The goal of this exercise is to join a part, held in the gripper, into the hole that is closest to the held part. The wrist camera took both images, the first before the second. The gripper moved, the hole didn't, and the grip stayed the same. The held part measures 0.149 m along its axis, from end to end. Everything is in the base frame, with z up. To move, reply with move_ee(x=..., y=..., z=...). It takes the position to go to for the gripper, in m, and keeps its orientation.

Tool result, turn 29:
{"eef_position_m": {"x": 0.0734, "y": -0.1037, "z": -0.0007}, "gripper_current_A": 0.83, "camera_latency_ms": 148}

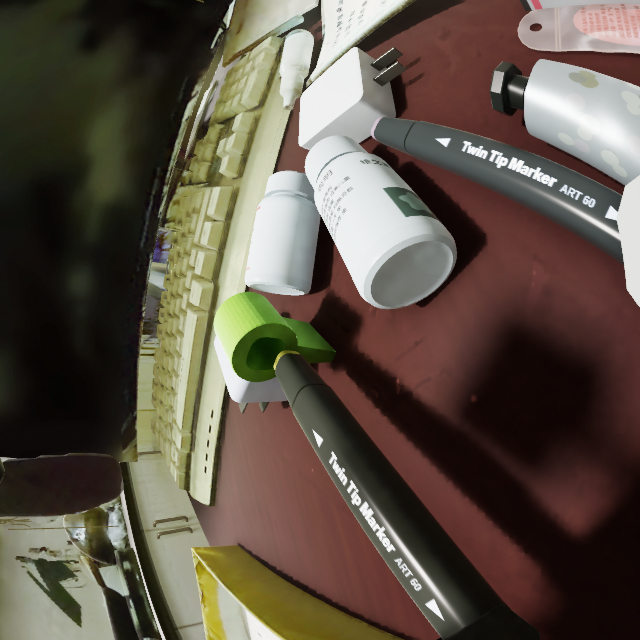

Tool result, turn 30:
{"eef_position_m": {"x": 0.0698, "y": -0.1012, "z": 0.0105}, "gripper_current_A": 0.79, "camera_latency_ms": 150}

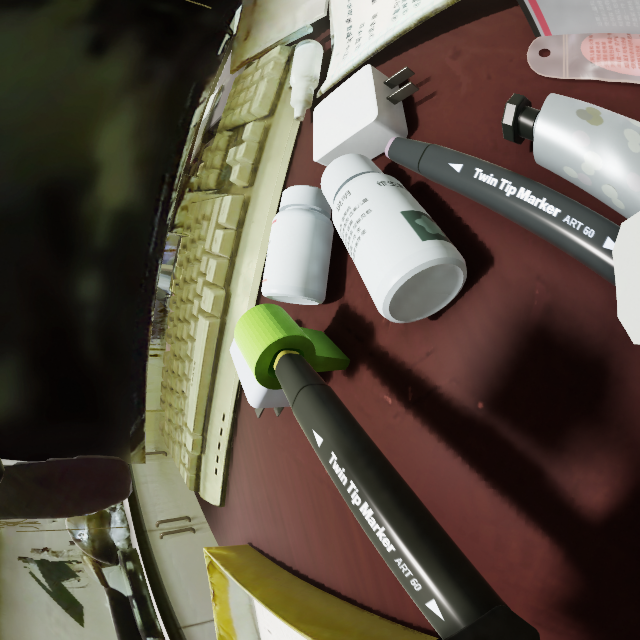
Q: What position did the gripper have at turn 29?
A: {"x": 0.0734, "y": -0.1037, "z": -0.0007}
